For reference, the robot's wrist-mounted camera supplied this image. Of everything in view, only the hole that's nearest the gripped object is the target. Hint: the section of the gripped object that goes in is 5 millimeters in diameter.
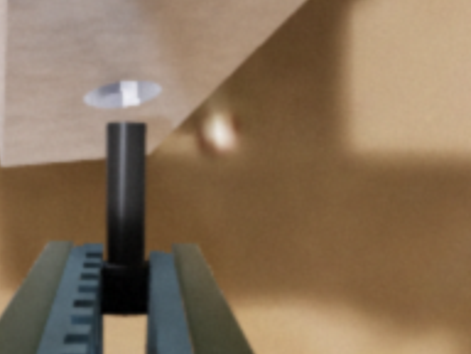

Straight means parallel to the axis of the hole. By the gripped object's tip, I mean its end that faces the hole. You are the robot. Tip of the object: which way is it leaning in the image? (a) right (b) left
a
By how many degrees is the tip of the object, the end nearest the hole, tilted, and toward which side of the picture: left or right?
8° to the right
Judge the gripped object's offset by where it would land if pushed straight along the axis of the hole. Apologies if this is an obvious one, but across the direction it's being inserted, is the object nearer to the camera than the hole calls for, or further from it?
nearer
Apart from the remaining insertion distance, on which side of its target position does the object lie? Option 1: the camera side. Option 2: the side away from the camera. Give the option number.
1
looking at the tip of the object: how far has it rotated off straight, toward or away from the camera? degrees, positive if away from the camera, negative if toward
-8°
